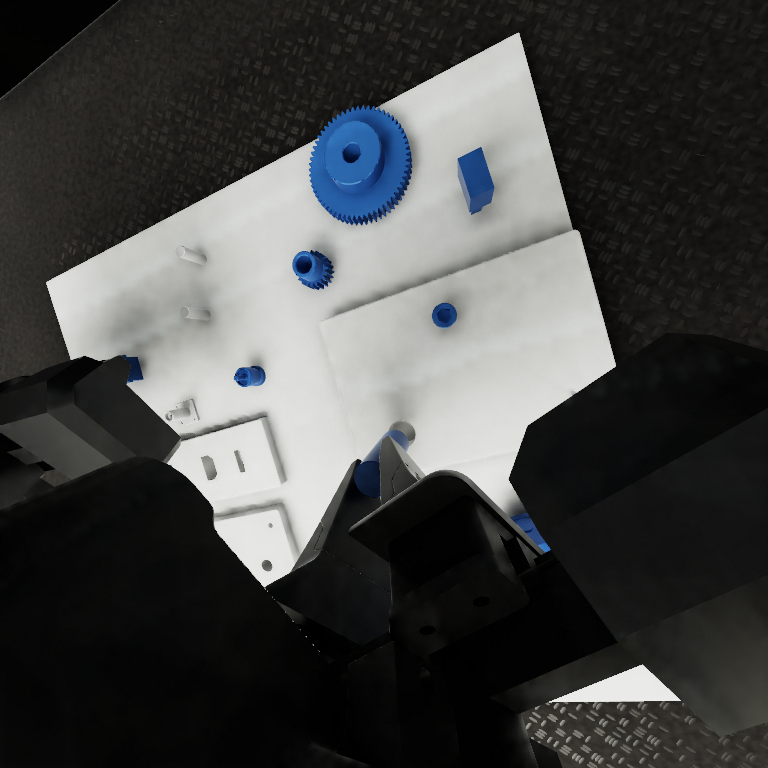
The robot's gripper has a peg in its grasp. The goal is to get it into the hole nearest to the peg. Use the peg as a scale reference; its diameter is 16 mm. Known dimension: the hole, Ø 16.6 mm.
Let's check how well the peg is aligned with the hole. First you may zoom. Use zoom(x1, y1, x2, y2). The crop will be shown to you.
zoom(340, 390, 440, 490)
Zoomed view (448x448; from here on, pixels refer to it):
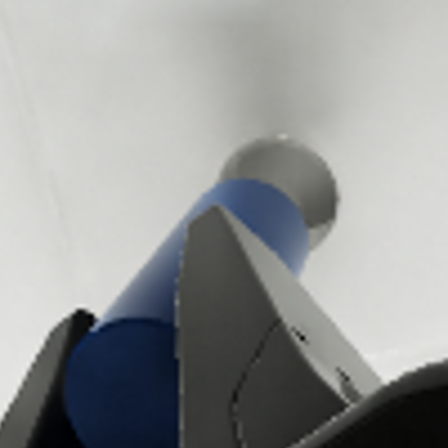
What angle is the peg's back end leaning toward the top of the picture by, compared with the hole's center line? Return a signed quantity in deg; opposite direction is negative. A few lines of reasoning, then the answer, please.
Leading end at (247, 239)
30 mm back along its center line: (191, 326)
If it were straight, that would be at (190, 318)
The difference has a component of 7.3 px toward the bottom of the picture
At about 9.21 px/mm, that's 7.3 / 9.21 = 0.8 mm
Its back end leans asin(0.8 / 30) = 2° that way, so its leading end points toward the top of the picture
Final answer: -2
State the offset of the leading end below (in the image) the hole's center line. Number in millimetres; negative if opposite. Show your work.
Leading end at (247, 239), hole at (276, 197)
Gap along the axis ≈ 13.8 mm
Pushed straight in, it lands at (267, 210)
Its miss has a component of 13.4 px toward the bottom of the picture
Scale that way ≈ 7.23 px/mm
Offset = 13.4 / 7.23 = 1.9 mm
Final answer: 1.9
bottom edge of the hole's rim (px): (276, 258)
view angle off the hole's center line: 18°
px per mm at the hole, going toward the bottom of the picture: 7.2
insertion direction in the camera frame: [0.23, -0.10, 0.97]
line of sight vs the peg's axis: 21°
